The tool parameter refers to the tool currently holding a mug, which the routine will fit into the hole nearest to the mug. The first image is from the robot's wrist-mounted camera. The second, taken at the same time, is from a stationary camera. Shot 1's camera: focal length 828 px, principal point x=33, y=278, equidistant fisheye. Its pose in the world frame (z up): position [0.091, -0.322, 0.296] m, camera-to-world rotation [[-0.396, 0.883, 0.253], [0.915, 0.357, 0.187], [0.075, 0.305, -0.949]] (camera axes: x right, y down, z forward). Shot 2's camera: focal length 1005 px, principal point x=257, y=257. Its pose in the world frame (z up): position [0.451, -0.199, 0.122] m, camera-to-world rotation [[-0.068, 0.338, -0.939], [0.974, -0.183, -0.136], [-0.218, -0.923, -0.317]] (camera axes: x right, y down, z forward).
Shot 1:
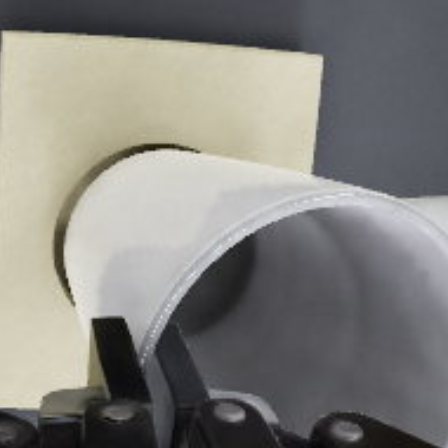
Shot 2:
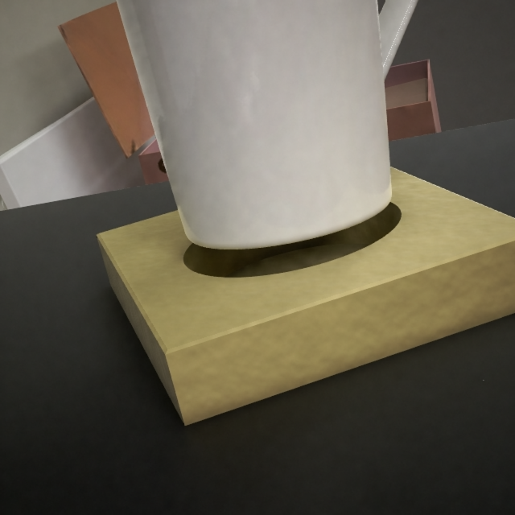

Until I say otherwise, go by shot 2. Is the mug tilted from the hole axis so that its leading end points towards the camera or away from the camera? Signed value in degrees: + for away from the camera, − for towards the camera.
-3

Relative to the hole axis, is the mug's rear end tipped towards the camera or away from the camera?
away

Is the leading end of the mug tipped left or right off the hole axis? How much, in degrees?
2 degrees left
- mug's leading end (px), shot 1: x=161, y=247
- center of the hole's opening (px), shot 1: x=156, y=245
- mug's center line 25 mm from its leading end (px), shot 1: x=182, y=266
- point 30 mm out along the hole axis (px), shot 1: x=176, y=271
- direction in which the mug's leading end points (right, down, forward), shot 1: [-0.11, -0.27, 0.96]
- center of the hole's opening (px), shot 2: x=291, y=233
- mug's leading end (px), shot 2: x=288, y=217
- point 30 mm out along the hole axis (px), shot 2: x=271, y=146
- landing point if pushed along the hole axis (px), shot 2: x=292, y=232
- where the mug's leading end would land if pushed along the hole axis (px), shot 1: x=158, y=243

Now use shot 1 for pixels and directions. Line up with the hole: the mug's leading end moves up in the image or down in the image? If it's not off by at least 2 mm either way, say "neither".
neither

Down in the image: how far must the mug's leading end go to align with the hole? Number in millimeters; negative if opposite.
0.8
